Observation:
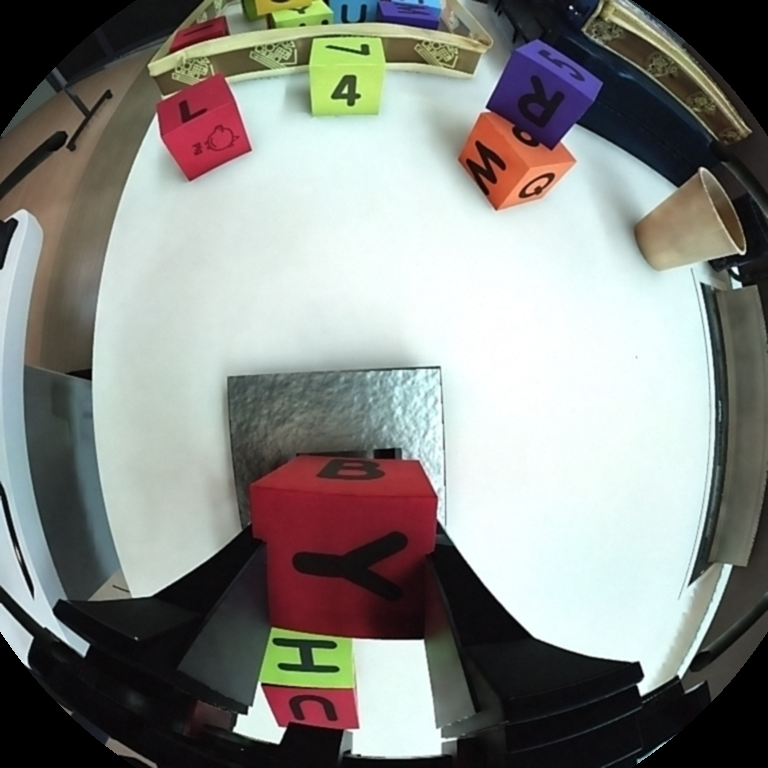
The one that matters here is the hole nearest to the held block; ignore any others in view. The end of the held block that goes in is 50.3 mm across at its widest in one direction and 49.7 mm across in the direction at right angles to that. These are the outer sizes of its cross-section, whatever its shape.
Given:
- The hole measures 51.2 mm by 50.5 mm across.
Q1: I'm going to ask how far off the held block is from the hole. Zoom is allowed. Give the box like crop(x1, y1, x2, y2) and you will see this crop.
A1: crop(240, 360, 480, 600)
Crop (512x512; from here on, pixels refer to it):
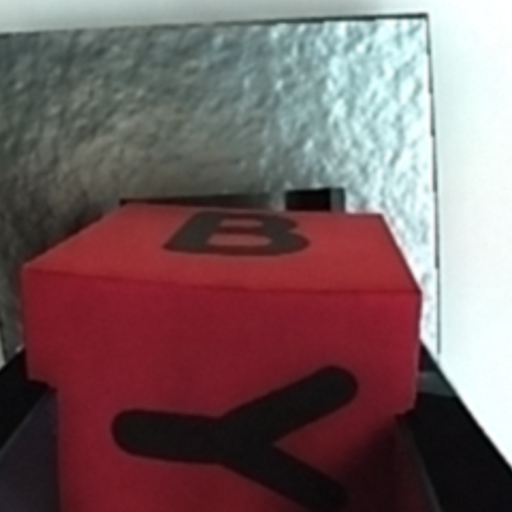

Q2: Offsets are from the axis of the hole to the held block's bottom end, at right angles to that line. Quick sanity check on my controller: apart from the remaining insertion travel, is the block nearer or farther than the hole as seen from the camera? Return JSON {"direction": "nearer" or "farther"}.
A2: {"direction": "farther"}

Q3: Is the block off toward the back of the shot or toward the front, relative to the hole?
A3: Toward the back

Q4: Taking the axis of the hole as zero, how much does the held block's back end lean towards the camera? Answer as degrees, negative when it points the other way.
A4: +0.5

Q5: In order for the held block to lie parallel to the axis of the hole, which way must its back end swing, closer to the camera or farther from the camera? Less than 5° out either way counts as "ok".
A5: ok

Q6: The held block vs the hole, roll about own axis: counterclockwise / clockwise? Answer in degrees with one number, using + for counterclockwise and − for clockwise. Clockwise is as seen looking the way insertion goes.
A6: -4.7

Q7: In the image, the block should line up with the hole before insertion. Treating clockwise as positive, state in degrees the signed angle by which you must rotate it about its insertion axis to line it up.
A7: -4.7°

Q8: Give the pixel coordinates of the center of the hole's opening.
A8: (231, 309)

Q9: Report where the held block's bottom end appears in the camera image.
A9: (251, 328)

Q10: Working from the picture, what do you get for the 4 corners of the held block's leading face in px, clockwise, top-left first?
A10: (127, 201), (383, 212), (371, 437), (134, 424)

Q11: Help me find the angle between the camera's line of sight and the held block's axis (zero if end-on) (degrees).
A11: 21.5

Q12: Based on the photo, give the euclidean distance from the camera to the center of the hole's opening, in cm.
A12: 14.6 cm

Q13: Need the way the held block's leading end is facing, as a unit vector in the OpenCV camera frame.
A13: [0.01, 0.05, 1.00]

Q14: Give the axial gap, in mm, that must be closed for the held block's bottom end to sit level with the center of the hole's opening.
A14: 9.5 mm

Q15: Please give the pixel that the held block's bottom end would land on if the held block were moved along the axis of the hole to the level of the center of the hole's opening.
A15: (250, 313)

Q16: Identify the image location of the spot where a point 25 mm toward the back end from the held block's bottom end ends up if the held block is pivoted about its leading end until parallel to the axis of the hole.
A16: (256, 381)

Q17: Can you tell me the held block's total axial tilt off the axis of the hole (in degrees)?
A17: 7.2
